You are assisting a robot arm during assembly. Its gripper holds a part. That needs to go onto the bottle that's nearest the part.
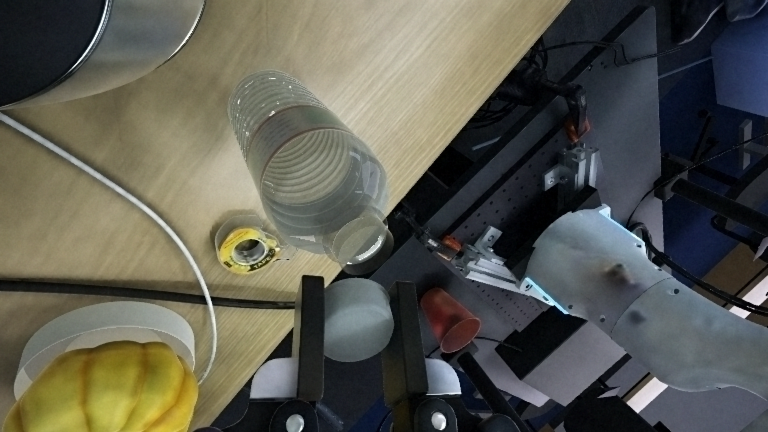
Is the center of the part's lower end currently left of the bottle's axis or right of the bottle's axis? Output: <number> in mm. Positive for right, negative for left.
-16.7
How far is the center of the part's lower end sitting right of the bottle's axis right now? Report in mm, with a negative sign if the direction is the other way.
-16.7
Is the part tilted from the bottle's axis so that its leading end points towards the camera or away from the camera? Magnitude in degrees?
11° away
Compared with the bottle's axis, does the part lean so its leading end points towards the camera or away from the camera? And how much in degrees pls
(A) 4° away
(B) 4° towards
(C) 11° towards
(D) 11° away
D
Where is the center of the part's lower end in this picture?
(351, 309)
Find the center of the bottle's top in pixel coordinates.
(360, 241)
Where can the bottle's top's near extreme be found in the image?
(349, 221)
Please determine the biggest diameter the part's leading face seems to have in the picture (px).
82
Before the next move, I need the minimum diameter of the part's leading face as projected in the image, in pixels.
60
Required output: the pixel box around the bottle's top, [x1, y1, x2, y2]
[331, 216, 386, 264]
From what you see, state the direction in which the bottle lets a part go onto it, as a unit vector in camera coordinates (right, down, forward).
[-0.44, -0.53, 0.73]
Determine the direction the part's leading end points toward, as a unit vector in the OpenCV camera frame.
[-0.20, -0.48, 0.85]
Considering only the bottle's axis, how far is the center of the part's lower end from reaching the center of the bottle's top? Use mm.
29.5 mm
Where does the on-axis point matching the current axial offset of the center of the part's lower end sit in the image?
(391, 286)
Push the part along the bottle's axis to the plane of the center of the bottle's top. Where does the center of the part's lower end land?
(324, 259)
